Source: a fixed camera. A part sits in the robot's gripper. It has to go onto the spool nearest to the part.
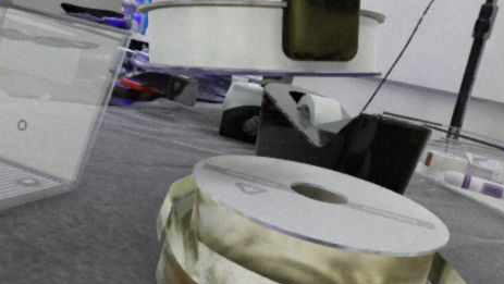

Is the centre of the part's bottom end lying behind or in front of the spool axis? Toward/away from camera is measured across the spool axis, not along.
behind

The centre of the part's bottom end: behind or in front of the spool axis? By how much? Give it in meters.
behind, 0.0183 m

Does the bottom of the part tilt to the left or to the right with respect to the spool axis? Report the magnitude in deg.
right, 11°

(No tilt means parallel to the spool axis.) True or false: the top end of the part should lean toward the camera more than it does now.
False

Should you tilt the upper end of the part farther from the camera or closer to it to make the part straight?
farther

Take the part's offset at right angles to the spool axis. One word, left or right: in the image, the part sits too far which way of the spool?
left

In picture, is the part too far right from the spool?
No
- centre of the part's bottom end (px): (263, 71)
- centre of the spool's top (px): (319, 192)
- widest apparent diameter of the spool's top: 264 px
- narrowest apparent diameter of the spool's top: 70 px
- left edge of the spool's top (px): (196, 162)
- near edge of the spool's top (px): (326, 241)
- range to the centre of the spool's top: 13.9 cm
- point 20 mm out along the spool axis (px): (334, 133)
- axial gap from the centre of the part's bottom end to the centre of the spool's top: 0.0337 m
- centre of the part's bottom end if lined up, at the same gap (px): (345, 91)
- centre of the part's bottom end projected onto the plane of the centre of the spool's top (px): (243, 160)
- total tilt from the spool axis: 11°
